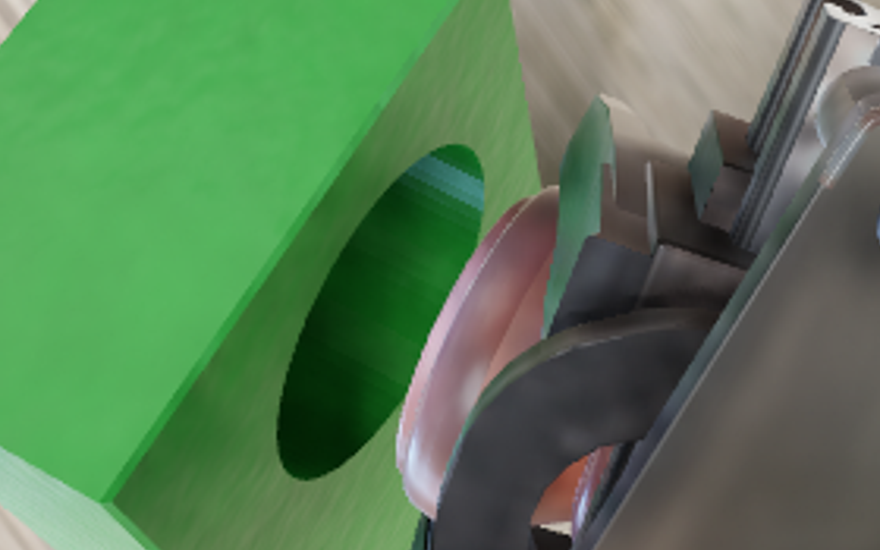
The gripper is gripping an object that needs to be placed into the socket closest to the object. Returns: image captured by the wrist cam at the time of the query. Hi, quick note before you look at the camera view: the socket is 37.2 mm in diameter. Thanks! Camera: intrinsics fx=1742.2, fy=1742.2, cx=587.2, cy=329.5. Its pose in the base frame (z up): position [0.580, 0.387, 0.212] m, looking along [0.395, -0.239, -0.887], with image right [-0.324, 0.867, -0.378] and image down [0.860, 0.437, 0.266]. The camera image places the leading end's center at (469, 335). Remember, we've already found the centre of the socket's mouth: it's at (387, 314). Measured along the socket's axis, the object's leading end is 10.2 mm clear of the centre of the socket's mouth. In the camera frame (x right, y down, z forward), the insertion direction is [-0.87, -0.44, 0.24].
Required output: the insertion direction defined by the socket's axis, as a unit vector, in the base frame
[0.00, -1.00, 0.00]
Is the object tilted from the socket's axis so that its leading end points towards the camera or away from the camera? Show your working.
Leading end at (469, 335)
10 mm back along its center line: (562, 379)
If it were straight, that would be at (559, 381)
The difference has a component of 2.0 px away from the camera
At about 2.52 px/mm, that's 2.0 / 2.52 = 0.8 mm
Its rear end leans asin(0.8 / 10) = 5° that way, so its leading end points towards the camera
Answer: towards
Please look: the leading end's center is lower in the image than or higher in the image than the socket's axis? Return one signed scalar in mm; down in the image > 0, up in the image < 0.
-1.9
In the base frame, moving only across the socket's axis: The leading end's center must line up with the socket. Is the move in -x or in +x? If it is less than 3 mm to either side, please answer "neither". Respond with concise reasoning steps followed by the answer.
Move down in the image ≈ 1.9 mm, along [0.90, 0.00, 0.44]
Move away from the camera ≈ 5.1 mm, along [0.44, 0.00, -0.90]
x: 1.9 × 0.9 + 5.1 × 0.44 = 4.0 mm
Answer: +x
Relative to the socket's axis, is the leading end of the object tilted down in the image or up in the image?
down
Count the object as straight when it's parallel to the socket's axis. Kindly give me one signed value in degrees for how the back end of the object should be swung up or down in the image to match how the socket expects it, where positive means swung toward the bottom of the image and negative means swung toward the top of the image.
+2°
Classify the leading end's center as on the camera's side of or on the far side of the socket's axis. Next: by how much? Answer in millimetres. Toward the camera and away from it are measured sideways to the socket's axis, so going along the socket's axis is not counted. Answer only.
camera's side, 5.1 mm
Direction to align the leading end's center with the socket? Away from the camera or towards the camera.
away
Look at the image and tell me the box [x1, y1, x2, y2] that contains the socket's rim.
[277, 143, 484, 480]
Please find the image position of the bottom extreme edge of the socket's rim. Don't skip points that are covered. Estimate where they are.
(300, 480)
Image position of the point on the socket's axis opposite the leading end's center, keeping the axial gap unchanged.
(474, 359)
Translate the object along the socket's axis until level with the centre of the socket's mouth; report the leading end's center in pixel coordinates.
(379, 289)
